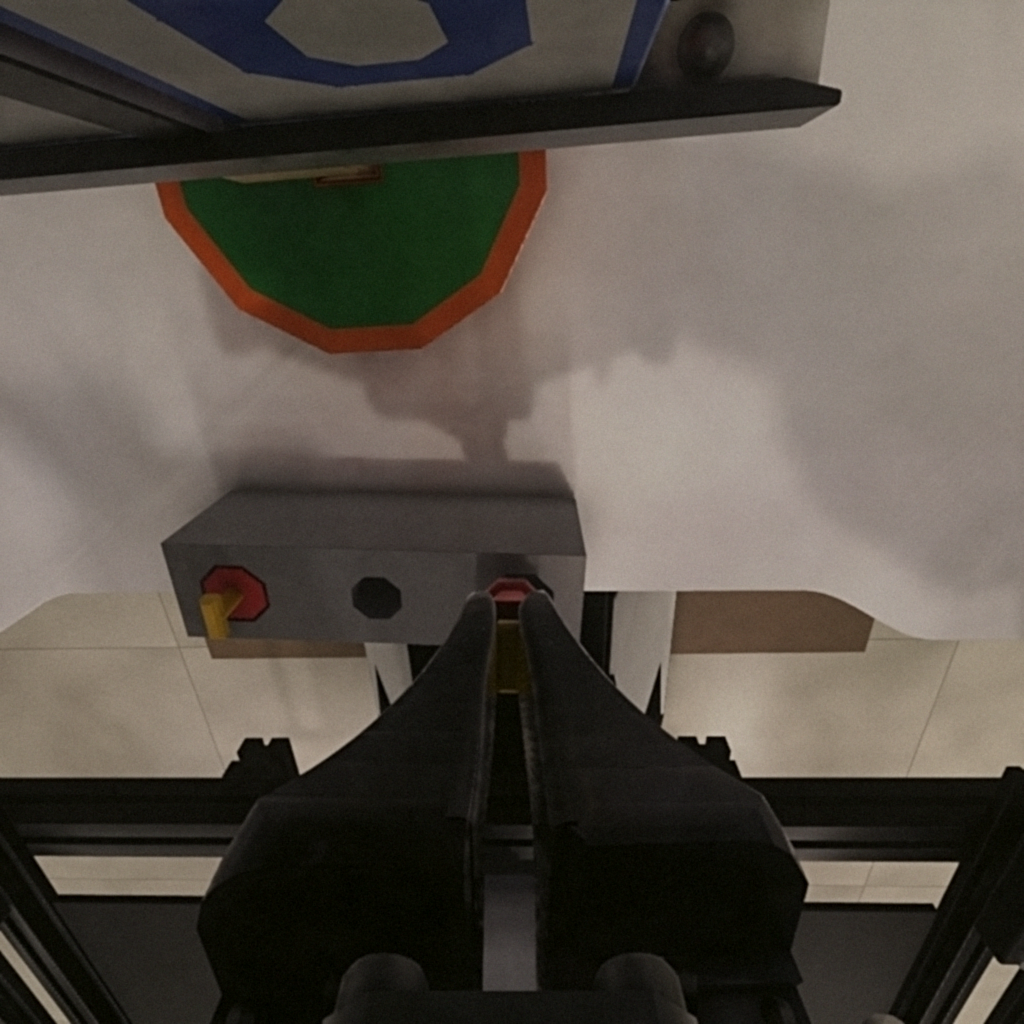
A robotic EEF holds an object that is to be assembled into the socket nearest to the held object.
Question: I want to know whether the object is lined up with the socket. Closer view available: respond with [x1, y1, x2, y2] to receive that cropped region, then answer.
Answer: [340, 450, 720, 830]
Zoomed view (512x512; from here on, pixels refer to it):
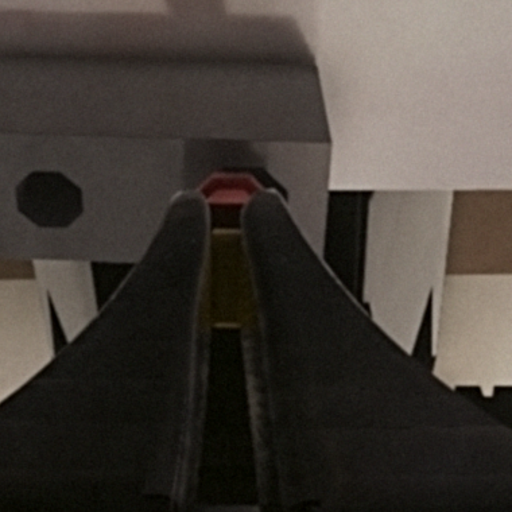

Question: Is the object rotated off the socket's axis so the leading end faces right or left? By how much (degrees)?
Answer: 0°

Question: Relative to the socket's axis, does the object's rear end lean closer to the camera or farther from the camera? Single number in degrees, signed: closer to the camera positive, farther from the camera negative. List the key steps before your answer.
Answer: If it were straight, the object would be seen about 35° from end-on
It's seen about 11° from end-on
Its rear end leans 35 - 11 = 24° closer to the camera, so its leading end points farther from the camera
Answer: +24

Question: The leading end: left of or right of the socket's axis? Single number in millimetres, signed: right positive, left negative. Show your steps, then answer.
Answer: Leading end at (231, 213), socket at (242, 206)
Gap along the axis ≈ 6.3 mm
Pushed straight in, it lands at (231, 198)
Its miss has a component of 10.9 px left
Scale that way ≈ 4.24 px/mm
Offset = 10.9 / 4.24 = 2.6 mm
Answer: -2.6

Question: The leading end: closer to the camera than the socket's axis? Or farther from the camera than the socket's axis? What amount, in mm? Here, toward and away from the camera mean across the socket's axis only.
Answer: Closer, 2.1 mm
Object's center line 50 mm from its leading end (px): (227, 274)
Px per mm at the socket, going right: 4.2
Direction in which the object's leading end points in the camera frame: [0.01, -0.01, 1.00]
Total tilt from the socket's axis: 24°
